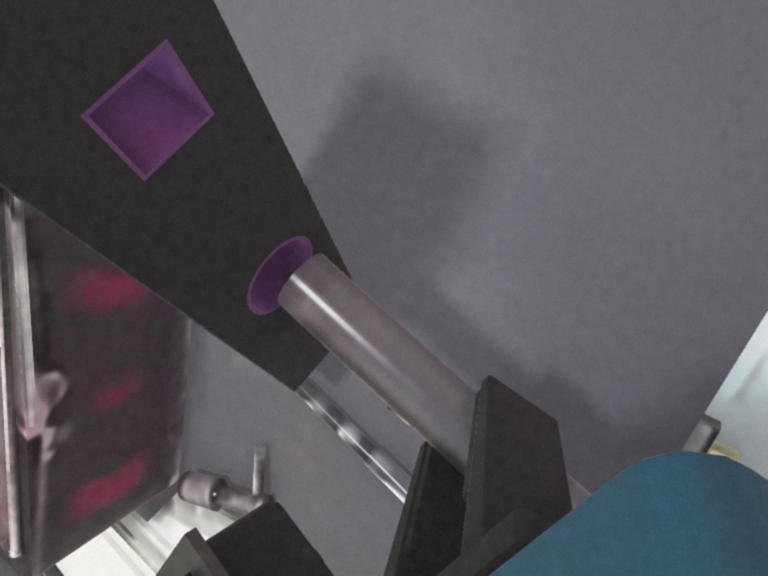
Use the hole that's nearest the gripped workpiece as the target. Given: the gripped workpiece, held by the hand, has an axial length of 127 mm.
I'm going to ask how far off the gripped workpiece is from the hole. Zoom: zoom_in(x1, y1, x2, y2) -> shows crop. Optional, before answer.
zoom_in(150, 170, 450, 470)
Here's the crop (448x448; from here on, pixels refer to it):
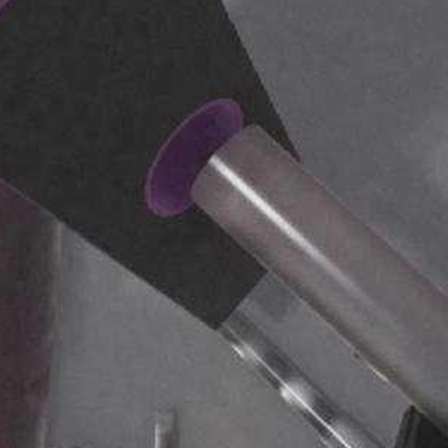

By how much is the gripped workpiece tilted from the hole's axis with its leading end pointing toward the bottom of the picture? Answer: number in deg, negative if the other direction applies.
-3.7

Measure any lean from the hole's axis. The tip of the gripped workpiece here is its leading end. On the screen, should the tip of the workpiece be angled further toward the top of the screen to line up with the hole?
No

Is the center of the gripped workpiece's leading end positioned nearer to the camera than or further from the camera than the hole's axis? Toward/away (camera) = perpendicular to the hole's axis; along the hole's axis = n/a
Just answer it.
further

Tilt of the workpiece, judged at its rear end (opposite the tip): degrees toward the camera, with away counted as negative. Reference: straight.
-11.0°
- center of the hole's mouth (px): (196, 158)
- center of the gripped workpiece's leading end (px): (220, 158)
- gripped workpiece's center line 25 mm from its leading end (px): (309, 240)
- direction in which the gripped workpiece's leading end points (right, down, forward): [-0.74, -0.65, 0.16]
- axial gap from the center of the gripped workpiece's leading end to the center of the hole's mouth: 2.7 mm
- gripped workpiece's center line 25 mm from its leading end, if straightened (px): (310, 230)
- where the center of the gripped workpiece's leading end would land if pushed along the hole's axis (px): (211, 151)
